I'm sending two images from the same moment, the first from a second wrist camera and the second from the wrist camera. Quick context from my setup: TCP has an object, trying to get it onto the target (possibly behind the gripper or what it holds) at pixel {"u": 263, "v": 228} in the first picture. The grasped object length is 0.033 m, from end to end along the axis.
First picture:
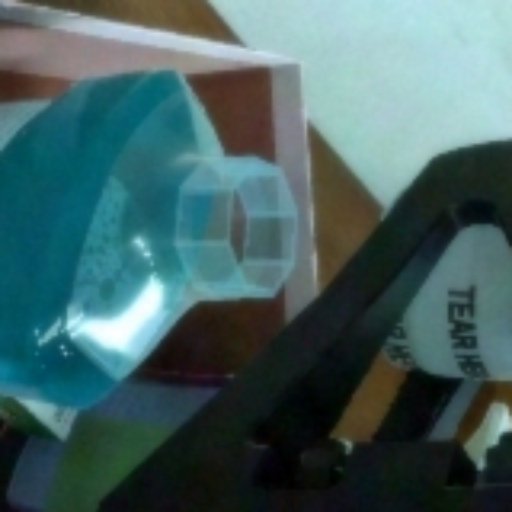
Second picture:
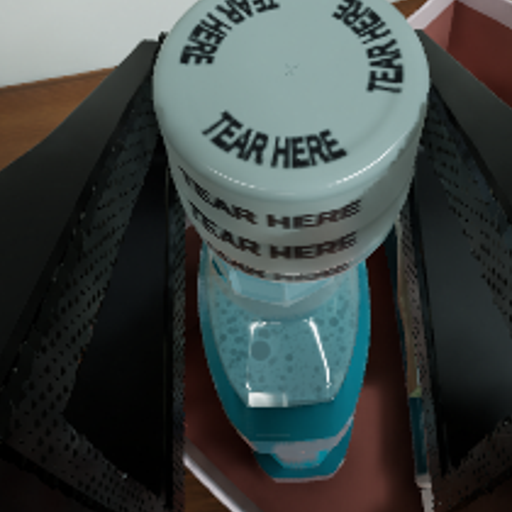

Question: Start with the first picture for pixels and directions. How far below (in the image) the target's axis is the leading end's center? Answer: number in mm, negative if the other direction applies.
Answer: +8.4
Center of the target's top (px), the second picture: [275, 224]
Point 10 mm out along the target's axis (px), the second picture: [272, 200]
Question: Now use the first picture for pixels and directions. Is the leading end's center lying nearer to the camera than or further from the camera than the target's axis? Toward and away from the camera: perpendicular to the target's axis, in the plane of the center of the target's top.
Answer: Nearer
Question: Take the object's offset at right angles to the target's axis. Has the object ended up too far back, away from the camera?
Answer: No
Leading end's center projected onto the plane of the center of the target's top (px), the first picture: [260, 274]
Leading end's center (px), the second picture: [294, 185]
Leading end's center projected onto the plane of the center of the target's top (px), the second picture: [299, 258]
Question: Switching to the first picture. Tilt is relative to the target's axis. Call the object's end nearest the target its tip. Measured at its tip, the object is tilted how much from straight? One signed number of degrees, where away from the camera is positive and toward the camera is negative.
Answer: +3°
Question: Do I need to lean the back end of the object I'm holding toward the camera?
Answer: No.
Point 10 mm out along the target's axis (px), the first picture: [312, 227]
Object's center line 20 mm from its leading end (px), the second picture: [292, 122]
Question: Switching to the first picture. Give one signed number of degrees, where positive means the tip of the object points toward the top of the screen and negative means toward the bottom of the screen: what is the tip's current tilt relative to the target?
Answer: 5
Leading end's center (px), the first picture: [407, 274]
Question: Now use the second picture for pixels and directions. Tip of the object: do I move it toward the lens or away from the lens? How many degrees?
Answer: Toward the lens, 6°
